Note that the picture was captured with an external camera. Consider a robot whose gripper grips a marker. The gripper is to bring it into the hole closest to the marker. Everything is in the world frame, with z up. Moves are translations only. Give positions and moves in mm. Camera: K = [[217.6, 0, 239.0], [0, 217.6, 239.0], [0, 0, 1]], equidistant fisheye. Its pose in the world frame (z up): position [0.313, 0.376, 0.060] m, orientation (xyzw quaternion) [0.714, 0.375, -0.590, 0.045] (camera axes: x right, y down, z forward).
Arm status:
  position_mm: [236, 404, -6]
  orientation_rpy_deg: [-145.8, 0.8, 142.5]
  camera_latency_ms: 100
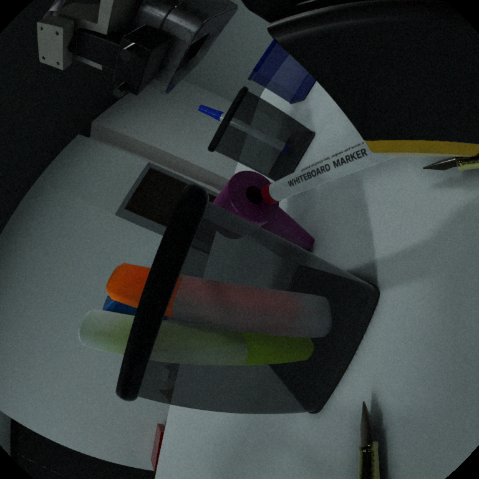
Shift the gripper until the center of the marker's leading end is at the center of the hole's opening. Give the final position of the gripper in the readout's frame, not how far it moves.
[233, 399, 1]
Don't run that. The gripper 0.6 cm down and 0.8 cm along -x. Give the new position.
[228, 404, -12]
